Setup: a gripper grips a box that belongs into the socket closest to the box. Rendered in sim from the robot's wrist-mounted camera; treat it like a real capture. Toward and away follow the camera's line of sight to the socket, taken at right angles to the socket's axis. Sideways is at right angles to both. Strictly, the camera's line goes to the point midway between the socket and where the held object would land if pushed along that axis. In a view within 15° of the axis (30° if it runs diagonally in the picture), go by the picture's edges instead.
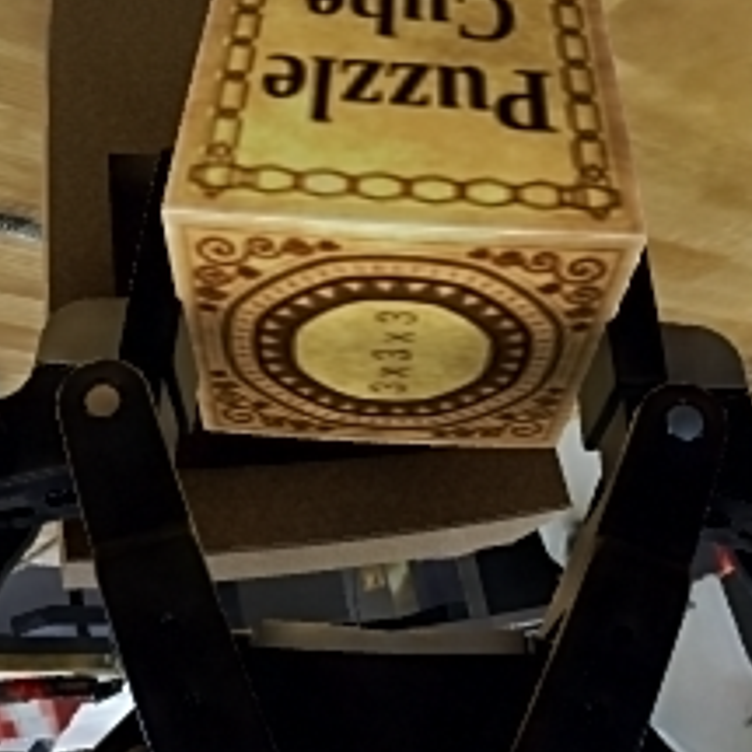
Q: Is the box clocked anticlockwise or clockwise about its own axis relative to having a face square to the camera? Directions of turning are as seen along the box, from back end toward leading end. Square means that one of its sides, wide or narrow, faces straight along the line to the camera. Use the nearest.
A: Anticlockwise
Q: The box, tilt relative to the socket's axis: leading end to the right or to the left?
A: Right
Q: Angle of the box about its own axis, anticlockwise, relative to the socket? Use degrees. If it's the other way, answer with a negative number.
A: -14.2
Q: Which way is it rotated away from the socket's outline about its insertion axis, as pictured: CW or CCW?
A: CW
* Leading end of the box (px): (385, 292)
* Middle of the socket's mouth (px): (279, 299)
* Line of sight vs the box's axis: 34.1°
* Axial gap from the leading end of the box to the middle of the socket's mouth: 11.2 mm
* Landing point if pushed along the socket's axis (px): (366, 318)
